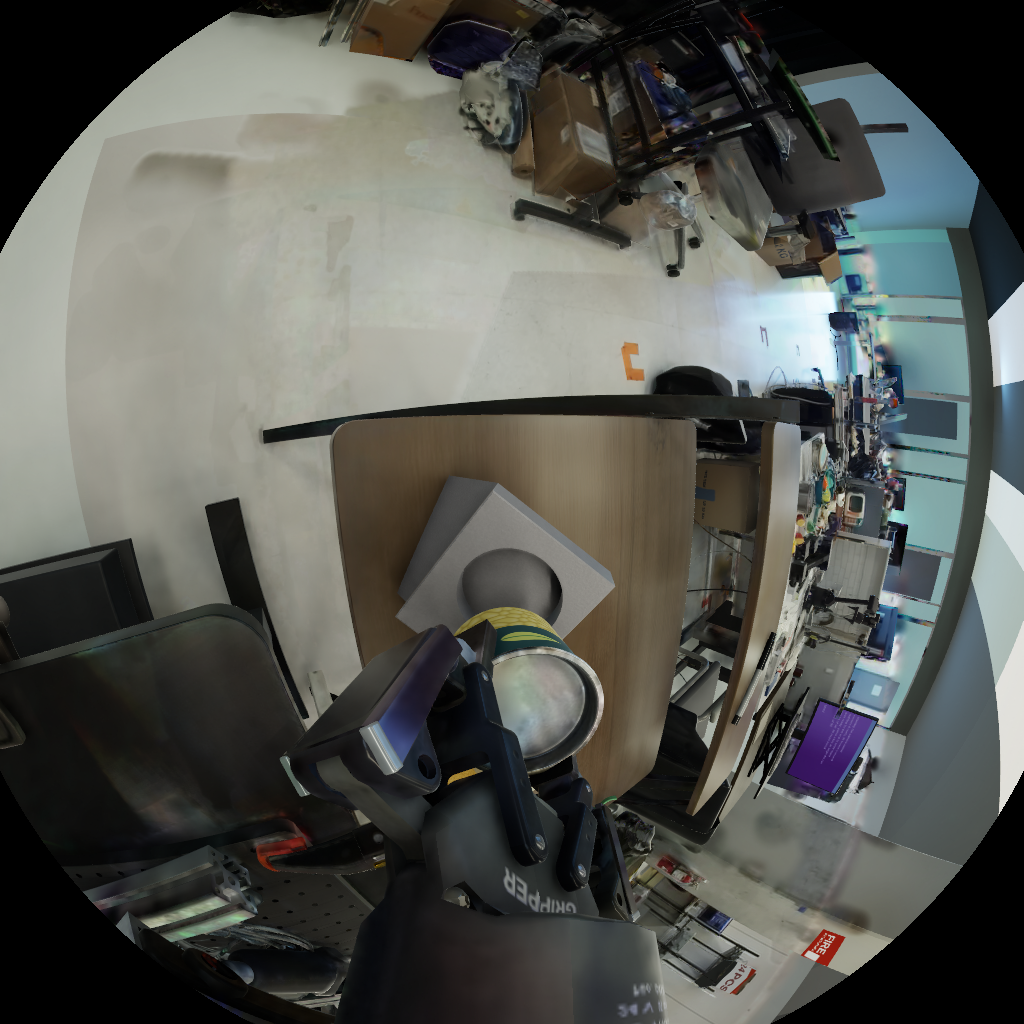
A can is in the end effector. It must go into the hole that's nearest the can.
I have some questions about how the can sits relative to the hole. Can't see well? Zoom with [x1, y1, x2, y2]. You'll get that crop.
[300, 480, 660, 840]
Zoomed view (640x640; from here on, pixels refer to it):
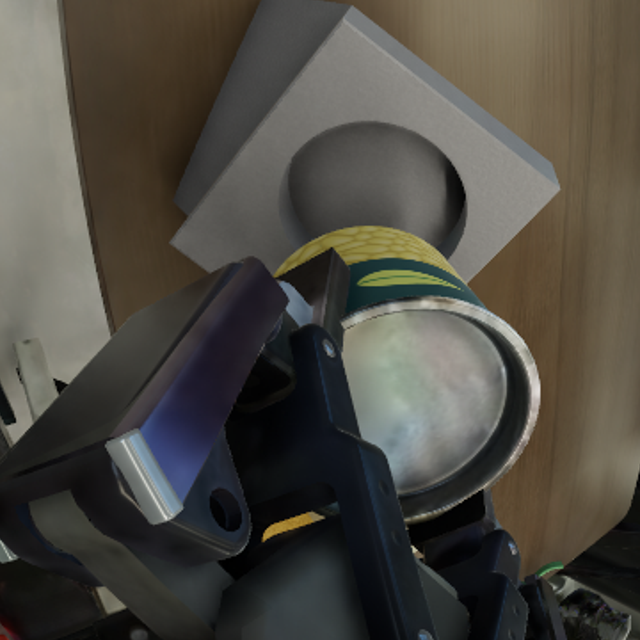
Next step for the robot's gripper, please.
Swing the can's rear end 15 degrees left and 13 degrees to the far side, pivoting on its leading end. Shift the can 4.5 mm left and 19.1 mm to the near side. Then slide it straight in.
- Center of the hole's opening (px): (371, 210)
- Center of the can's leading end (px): (362, 323)
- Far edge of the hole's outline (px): (356, 287)
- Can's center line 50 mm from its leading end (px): (401, 412)
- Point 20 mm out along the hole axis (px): (365, 239)
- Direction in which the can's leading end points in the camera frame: [-0.20, -0.08, 0.98]
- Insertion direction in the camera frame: [0.09, -0.25, 0.96]
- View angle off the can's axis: 28 degrees
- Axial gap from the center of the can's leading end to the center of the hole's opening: 37.2 mm
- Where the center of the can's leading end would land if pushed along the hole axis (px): (374, 260)
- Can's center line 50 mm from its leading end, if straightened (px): (339, 439)
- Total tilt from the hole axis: 19 degrees
